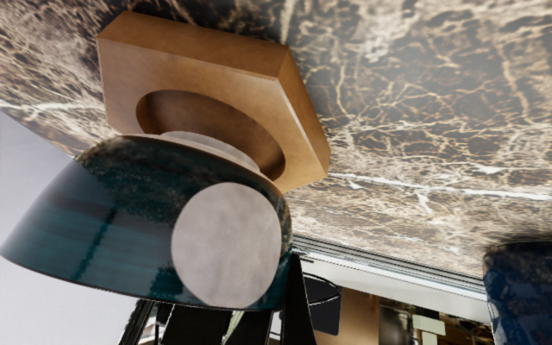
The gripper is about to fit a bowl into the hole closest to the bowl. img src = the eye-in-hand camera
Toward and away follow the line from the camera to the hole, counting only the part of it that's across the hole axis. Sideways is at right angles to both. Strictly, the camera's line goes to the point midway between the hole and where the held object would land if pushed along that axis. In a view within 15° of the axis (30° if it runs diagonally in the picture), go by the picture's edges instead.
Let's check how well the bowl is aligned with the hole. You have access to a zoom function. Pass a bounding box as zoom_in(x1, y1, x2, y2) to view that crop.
zoom_in(0, 15, 330, 345)
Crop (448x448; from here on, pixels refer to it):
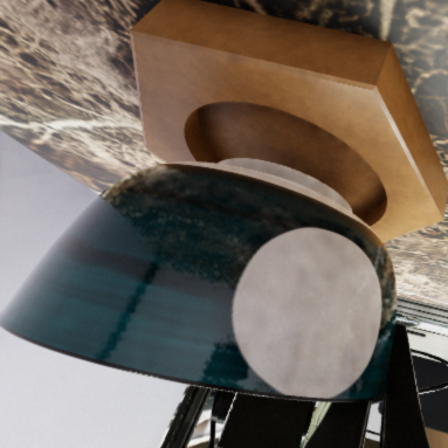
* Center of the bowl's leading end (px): (286, 196)
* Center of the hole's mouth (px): (289, 183)
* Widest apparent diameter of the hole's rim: 218 px
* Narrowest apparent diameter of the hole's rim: 100 px
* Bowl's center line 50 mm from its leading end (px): (242, 316)
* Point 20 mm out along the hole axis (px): (270, 224)
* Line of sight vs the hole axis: 62 deg
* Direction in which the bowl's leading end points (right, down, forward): [0.22, -0.90, 0.37]
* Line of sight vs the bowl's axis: 70 deg
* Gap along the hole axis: 4 mm

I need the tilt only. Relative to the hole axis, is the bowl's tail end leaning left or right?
Right

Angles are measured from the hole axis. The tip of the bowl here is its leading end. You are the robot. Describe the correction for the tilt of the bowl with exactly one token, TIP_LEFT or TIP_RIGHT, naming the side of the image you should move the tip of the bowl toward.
TIP_RIGHT

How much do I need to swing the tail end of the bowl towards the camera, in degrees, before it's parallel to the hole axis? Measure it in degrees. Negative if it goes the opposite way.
5

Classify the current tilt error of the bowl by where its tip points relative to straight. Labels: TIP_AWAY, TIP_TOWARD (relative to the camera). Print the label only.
TIP_TOWARD

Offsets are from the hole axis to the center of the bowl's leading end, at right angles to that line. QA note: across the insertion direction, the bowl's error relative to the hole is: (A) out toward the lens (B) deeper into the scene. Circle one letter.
B

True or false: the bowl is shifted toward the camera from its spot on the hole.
False
